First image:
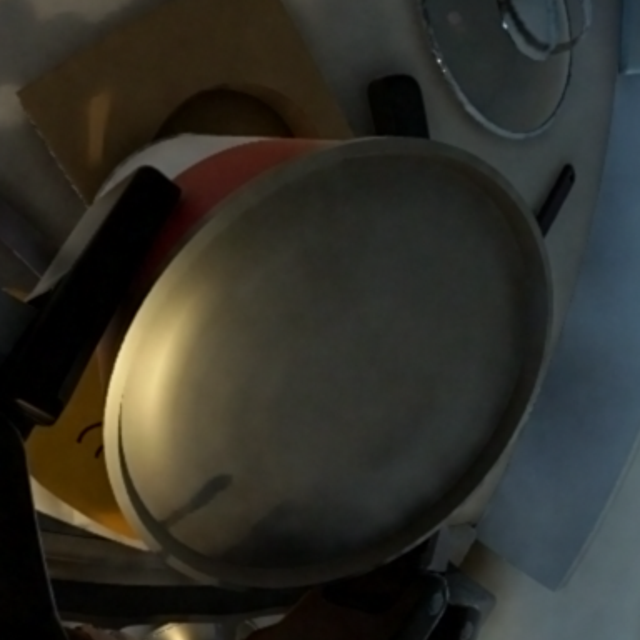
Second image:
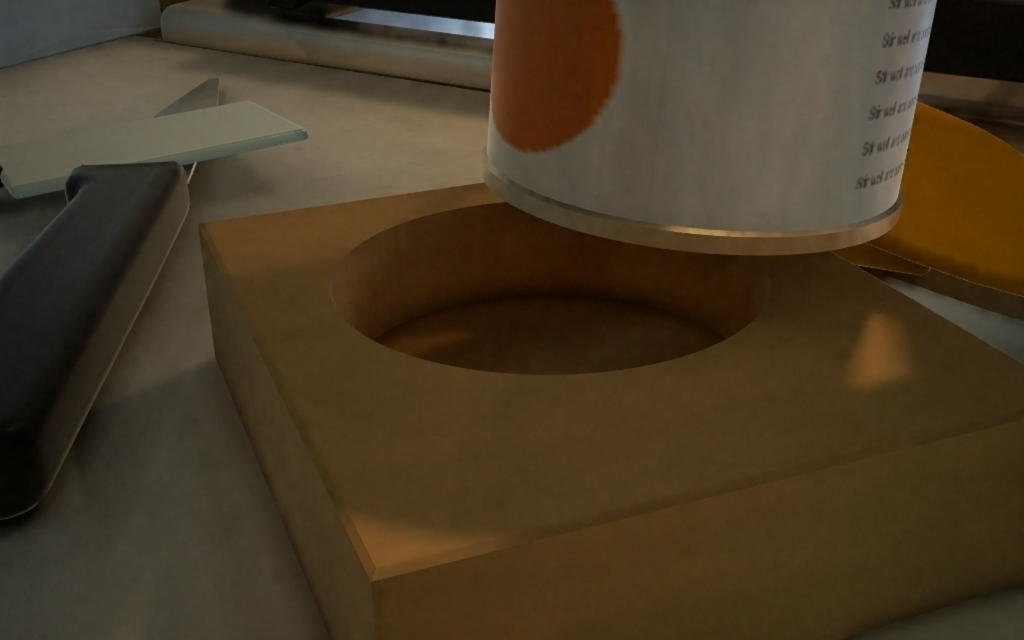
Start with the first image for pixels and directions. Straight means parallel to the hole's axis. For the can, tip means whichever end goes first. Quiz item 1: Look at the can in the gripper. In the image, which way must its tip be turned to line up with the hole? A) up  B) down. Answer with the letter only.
B
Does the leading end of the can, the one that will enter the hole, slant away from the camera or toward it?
away
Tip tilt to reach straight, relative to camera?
3.3° toward the camera.
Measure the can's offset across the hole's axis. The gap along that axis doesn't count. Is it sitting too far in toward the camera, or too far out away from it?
Too far in toward the camera
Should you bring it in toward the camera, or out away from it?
Out away from it
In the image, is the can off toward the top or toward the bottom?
Bottom
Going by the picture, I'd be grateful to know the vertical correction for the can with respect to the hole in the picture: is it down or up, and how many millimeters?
Up, 25.8 mm
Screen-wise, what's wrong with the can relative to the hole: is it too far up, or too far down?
It's too far down on the screen.
